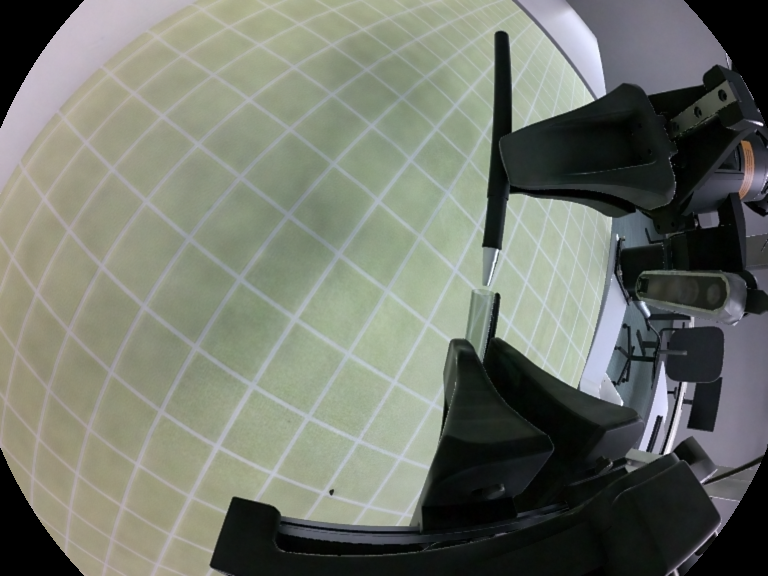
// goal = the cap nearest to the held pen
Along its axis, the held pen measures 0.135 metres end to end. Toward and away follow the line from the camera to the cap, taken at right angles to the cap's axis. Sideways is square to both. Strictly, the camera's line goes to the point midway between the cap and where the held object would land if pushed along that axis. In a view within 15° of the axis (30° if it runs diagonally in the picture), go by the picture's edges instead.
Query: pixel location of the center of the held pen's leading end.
(485, 285)
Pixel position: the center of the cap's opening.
(483, 292)
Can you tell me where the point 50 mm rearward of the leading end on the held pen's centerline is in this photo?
(500, 169)
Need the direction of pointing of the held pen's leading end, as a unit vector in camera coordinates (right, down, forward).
[-0.15, 0.98, 0.10]
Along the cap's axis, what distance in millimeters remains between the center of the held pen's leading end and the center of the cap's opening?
2.4 mm
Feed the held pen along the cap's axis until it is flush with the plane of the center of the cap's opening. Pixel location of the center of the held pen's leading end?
(485, 291)
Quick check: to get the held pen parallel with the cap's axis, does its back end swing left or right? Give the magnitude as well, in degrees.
Left, 2.2°
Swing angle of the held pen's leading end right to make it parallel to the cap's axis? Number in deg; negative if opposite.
2.2
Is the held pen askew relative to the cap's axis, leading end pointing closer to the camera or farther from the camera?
Closer
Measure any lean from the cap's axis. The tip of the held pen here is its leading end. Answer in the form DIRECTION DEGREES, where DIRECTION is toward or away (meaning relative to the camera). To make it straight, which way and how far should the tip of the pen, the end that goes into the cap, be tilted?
away 10.6
